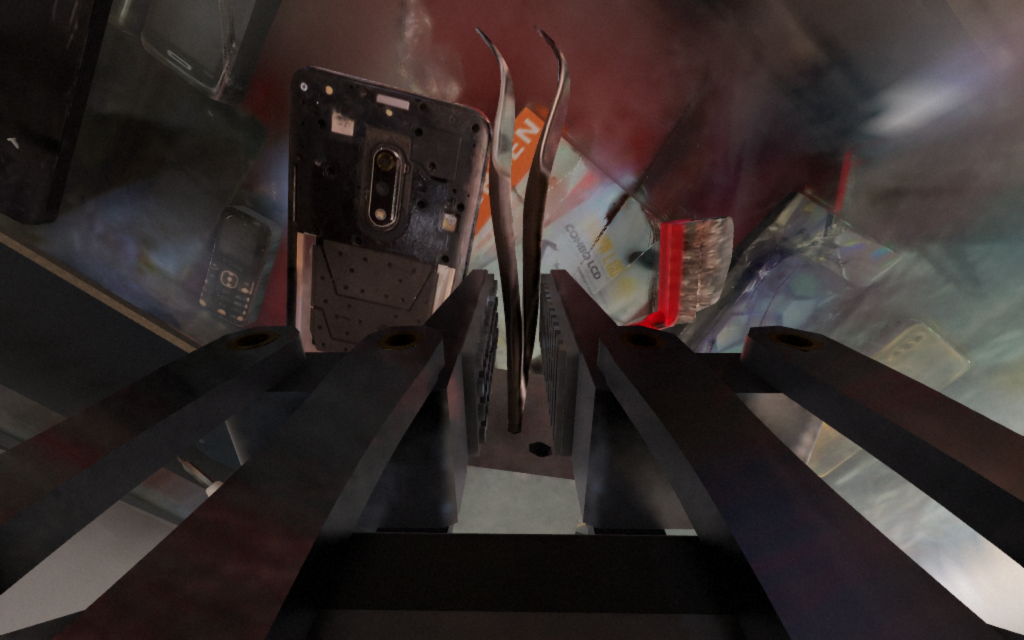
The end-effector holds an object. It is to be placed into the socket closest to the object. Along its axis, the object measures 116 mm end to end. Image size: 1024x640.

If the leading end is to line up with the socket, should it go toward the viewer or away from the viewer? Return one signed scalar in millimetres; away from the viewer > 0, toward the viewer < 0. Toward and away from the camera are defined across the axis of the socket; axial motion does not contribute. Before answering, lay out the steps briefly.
Leading end at (514, 429), socket at (540, 449)
Gap along the axis ≈ 1.5 mm
Pushed straight in, it lands at (513, 433)
Its miss has a component of 9.6 px away from the viewer
Scale that way ≈ 1.89 px/mm
Offset = 9.6 / 1.89 = 5.1 mm
Final answer: -5.1
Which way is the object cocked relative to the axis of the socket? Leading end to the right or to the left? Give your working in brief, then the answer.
Leading end at (514, 429)
50 mm back along its center line: (519, 290)
If it were straight, that would be at (539, 292)
The difference has a component of 20.0 px to the left
At about 3.31 px/mm, that's 20.0 / 3.31 = 6.0 mm
Its tail end leans asin(6.0 / 50) = 7° that way, so its leading end points to the right
Final answer: right
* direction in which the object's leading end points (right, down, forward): [-0.03, 0.94, 0.33]
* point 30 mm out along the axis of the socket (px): (557, 369)
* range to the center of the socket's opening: 12.5 cm
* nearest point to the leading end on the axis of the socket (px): (541, 445)
